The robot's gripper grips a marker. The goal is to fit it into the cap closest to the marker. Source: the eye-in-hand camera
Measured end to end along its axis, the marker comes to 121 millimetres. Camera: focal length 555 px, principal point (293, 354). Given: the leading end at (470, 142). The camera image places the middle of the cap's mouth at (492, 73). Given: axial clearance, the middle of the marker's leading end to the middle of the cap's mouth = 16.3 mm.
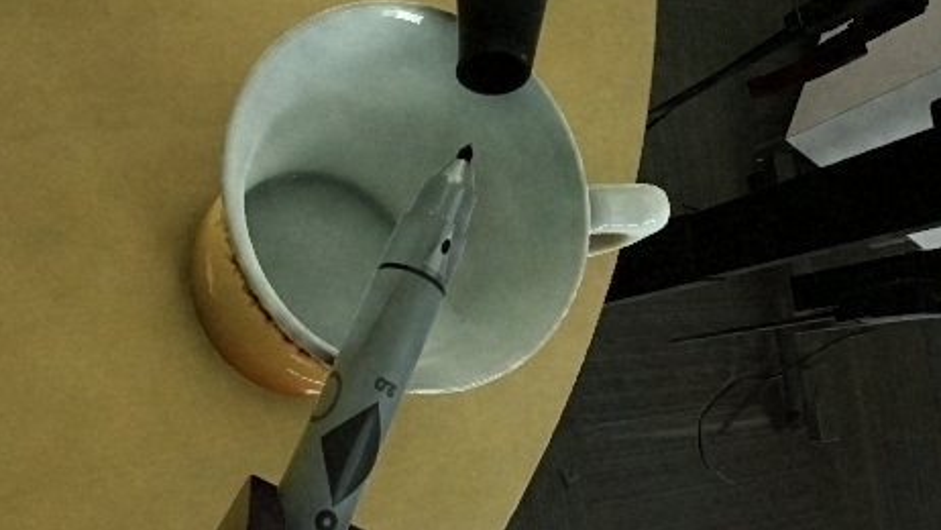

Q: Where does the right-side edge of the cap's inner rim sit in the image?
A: (525, 75)
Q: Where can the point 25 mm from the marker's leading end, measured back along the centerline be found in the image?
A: (429, 236)
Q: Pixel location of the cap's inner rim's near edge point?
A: (497, 50)
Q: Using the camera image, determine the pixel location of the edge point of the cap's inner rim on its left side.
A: (460, 70)
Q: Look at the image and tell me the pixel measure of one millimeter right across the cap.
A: 4.7
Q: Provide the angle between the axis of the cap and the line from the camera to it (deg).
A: 52.5
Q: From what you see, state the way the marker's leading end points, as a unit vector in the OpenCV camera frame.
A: [0.42, -0.88, 0.22]
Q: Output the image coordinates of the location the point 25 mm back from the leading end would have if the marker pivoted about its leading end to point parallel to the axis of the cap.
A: (448, 247)
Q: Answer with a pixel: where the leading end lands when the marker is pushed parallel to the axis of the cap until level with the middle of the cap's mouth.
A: (484, 77)
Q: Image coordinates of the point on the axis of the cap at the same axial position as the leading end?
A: (478, 139)
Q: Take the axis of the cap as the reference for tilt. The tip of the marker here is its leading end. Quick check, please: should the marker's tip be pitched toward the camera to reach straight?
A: Yes
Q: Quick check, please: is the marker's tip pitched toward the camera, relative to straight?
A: No
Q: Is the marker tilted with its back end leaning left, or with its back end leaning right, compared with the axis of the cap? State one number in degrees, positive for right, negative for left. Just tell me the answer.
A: -9.5
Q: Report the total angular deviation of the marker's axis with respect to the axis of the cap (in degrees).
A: 11.7
